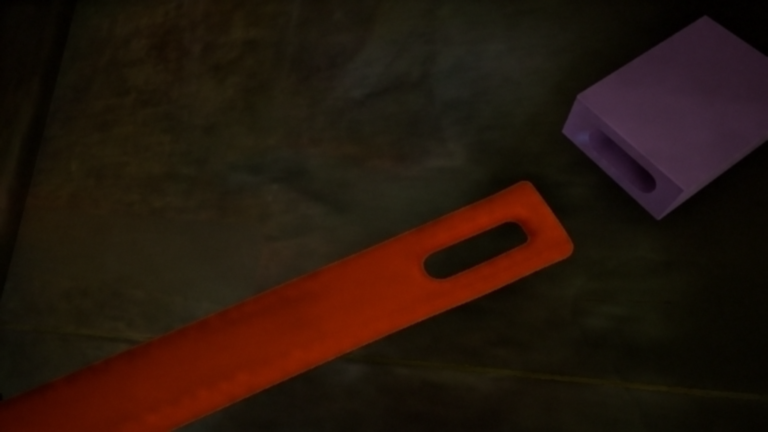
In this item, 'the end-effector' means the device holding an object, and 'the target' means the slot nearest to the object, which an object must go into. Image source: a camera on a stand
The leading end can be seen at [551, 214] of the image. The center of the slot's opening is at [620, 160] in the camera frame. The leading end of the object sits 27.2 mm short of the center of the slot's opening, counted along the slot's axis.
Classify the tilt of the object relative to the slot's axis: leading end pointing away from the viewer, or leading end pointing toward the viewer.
toward
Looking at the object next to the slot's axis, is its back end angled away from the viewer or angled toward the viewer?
away
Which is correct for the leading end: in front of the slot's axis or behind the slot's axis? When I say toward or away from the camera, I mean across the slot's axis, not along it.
in front
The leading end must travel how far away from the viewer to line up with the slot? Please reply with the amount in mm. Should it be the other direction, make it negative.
4.6
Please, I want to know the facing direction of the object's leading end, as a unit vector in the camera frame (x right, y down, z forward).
[0.92, -0.37, 0.14]
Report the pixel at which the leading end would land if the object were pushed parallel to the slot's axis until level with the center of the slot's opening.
[633, 158]
